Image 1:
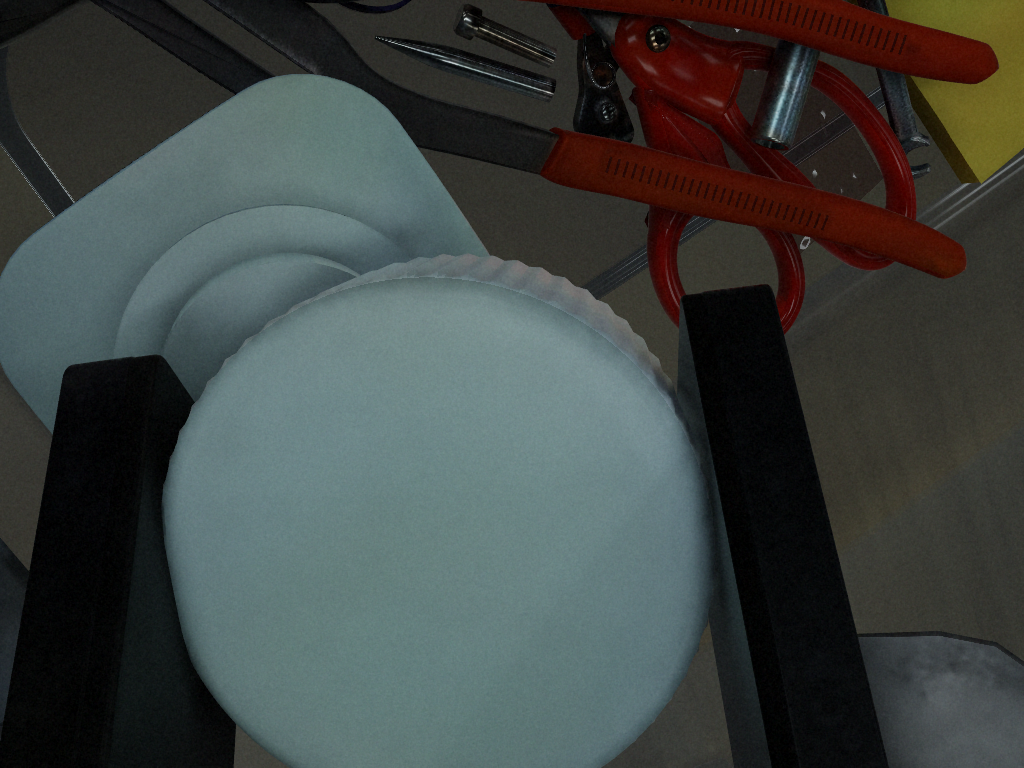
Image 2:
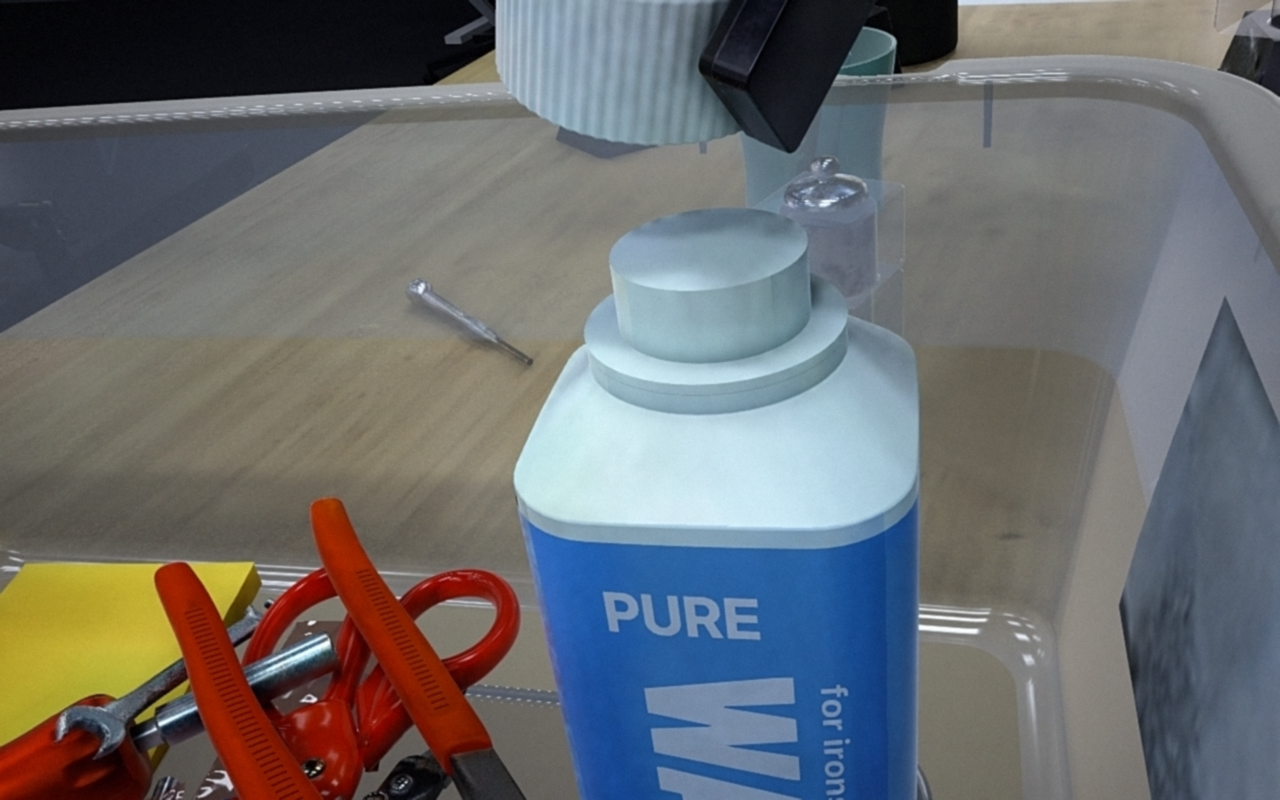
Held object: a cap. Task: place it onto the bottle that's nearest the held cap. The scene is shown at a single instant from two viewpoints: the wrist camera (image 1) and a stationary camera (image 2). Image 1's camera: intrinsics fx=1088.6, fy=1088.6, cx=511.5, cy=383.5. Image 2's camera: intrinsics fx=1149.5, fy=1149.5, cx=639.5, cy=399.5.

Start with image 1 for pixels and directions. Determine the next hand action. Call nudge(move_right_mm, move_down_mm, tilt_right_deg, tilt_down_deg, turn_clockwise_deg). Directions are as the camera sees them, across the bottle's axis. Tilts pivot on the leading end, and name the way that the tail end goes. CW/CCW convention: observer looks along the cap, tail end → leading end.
nudge(-13.4, -3.9, 18, 2, 0)
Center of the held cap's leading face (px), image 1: (463, 484)
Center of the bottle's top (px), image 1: (295, 395)
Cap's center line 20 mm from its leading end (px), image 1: (431, 559)
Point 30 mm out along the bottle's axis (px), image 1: (313, 474)
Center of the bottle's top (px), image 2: (707, 246)
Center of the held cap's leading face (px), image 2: (641, 67)
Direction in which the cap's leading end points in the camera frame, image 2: [-0.08, 0.71, 0.70]
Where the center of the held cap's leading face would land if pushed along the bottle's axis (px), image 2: (659, 218)
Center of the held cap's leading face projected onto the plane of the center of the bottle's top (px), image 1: (422, 425)

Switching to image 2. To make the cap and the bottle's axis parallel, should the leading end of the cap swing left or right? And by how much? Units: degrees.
Right, 11 deg

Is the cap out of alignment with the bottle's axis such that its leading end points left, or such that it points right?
Left

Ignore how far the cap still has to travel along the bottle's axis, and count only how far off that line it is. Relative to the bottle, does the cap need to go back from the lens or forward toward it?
Forward toward the lens, 12 mm.
